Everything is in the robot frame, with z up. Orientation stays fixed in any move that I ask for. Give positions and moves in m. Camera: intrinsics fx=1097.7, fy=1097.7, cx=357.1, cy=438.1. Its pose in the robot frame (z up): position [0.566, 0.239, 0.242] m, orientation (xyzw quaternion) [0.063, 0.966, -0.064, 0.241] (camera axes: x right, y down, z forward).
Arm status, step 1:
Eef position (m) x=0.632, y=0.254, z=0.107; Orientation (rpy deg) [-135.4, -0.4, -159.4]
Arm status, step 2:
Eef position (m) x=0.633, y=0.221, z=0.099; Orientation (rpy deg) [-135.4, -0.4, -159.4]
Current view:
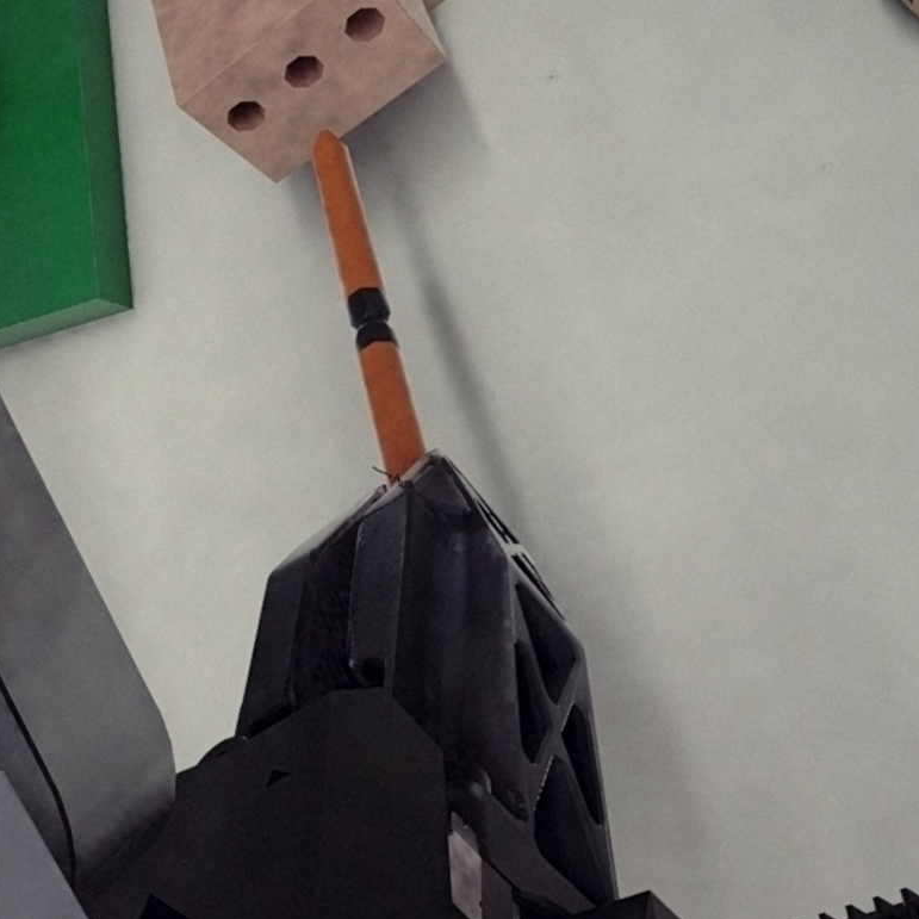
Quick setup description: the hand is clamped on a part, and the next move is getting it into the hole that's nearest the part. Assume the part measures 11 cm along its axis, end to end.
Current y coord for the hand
0.221 m
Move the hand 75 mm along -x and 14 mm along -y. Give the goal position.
x=0.558, y=0.207, z=0.099
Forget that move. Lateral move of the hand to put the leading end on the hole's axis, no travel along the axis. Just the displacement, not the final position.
x=0.000, y=0.000, z=0.000
